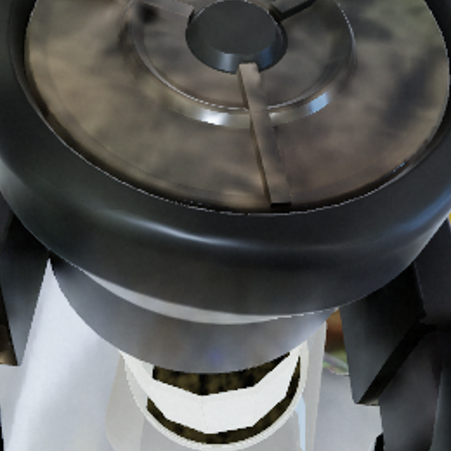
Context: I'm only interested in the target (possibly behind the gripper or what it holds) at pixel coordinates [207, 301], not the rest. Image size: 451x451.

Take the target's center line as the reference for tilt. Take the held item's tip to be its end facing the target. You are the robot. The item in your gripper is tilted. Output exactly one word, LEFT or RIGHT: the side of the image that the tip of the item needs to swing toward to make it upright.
RIGHT
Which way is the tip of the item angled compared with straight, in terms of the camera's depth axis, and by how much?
Toward the camera, 2°
